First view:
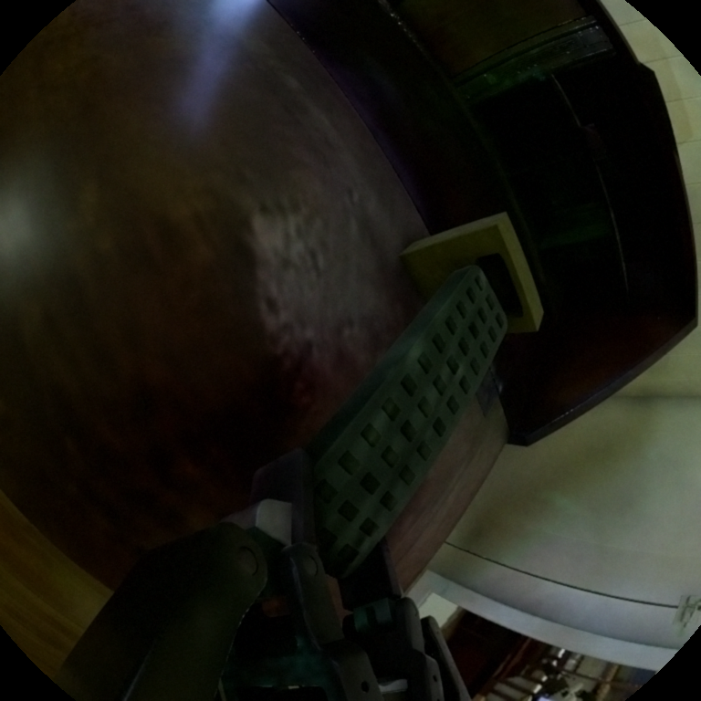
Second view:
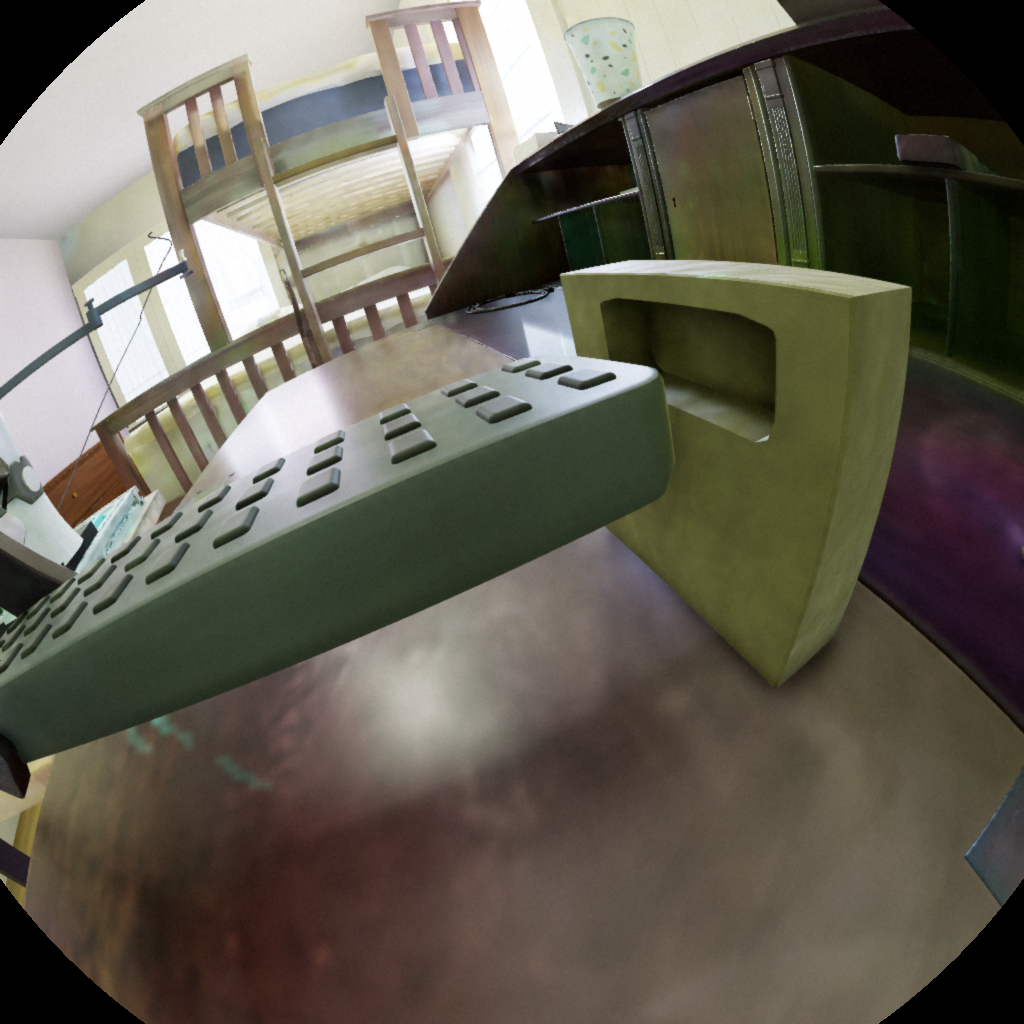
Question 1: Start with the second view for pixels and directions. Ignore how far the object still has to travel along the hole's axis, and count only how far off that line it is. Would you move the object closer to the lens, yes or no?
Yes
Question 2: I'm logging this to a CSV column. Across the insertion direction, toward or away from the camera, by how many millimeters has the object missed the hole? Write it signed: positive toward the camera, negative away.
-6
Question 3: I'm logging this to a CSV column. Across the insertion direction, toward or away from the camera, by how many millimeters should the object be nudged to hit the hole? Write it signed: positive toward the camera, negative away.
6
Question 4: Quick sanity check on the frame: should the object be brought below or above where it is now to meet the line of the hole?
Above
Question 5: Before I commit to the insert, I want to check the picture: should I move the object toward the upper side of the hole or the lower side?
Move it toward the upper side in the picture.
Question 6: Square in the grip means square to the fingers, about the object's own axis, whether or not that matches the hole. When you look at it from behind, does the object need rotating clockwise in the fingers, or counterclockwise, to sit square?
clockwise
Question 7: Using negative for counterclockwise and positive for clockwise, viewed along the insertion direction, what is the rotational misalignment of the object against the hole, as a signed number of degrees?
-6°
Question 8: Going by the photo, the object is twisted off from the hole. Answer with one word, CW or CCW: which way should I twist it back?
CW
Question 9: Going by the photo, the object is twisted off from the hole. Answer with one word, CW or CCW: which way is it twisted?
CCW
